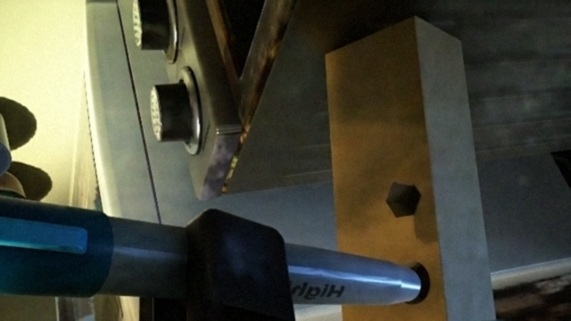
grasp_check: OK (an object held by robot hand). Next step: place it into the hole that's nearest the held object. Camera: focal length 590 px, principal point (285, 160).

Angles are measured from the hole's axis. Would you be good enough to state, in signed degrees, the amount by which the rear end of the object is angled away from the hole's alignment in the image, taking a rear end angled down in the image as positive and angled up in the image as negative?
-4°

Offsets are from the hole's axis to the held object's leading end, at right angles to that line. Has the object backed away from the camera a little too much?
No

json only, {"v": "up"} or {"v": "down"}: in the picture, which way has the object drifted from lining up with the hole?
{"v": "down"}
